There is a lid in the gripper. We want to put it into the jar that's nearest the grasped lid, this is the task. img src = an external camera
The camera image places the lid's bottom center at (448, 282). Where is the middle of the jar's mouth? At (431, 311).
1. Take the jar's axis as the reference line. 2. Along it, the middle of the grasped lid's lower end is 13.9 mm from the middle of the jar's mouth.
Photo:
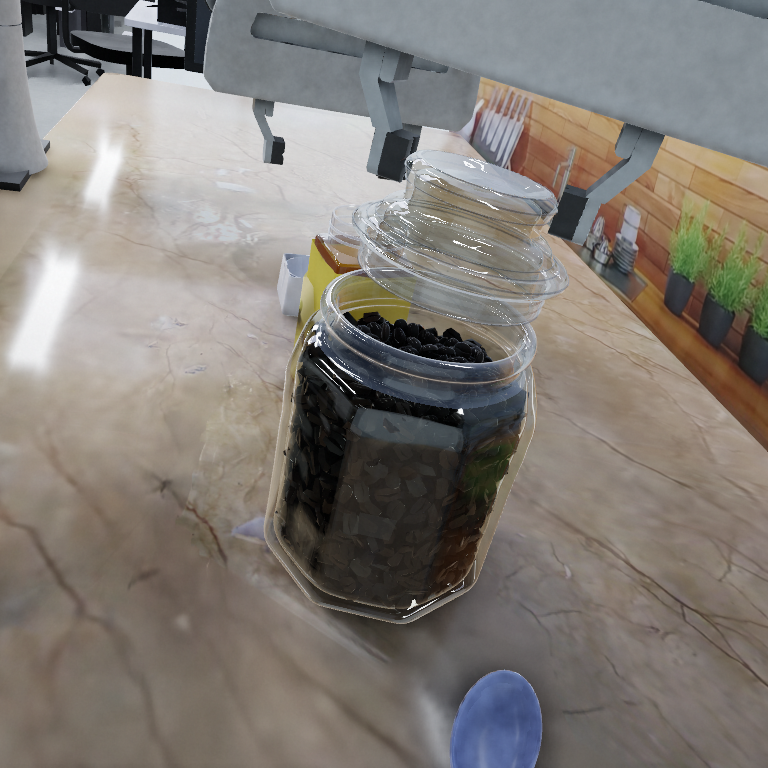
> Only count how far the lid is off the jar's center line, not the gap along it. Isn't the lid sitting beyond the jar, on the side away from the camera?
Yes
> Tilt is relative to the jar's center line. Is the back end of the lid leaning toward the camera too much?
No
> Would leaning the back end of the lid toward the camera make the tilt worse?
No
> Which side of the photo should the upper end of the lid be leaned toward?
The left.
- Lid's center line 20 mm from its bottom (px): (463, 238)
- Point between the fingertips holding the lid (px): (473, 208)
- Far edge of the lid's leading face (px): (454, 256)
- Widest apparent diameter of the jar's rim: 195 px
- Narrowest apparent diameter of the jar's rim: 80 px
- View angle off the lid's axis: 71.7°
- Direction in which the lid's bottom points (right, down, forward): [-0.26, 0.84, 0.47]
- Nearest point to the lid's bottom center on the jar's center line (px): (439, 282)
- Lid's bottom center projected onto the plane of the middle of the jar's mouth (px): (440, 311)
